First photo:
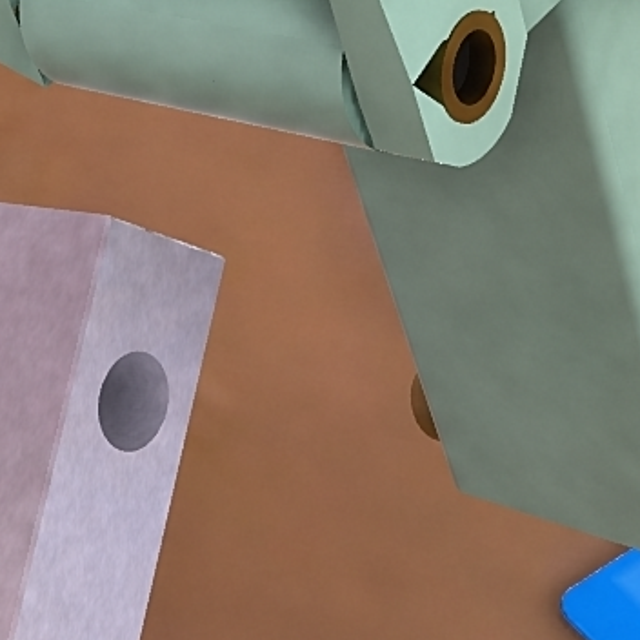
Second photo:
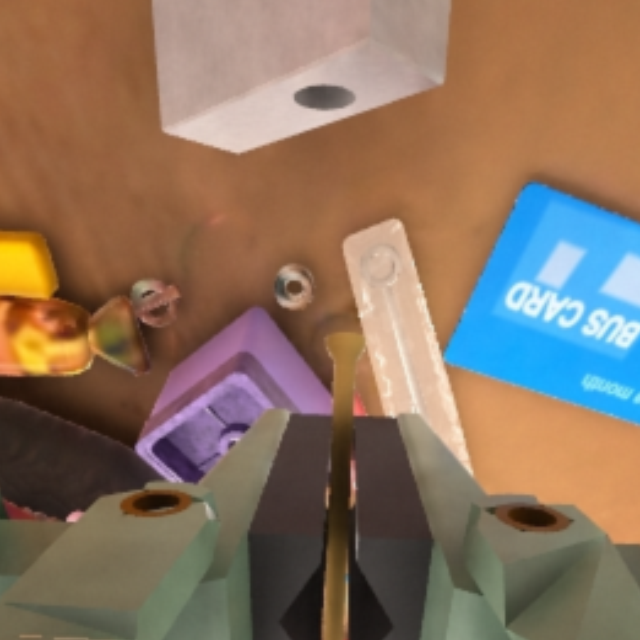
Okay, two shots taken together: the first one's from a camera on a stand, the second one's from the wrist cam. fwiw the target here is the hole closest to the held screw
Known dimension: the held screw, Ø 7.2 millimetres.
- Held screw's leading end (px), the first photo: (441, 400)
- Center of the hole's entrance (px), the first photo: (134, 401)
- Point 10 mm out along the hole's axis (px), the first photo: (209, 416)
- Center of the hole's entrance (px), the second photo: (324, 98)
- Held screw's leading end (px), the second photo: (346, 338)
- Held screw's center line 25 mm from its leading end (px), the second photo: (340, 482)
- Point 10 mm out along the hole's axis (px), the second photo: (323, 173)
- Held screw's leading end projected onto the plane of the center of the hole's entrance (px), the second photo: (353, 90)
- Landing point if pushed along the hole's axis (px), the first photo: (151, 349)
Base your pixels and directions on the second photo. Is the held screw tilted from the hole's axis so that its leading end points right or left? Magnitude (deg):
1° right
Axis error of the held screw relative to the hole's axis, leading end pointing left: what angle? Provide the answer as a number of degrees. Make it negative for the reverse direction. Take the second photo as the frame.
-1
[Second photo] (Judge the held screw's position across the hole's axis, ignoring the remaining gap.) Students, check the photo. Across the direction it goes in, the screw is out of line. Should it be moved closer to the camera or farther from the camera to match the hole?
Farther
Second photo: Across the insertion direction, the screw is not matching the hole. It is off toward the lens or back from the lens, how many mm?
Toward the lens, 3 mm.
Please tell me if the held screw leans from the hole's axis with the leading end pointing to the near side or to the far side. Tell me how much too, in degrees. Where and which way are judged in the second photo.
16° to the far side
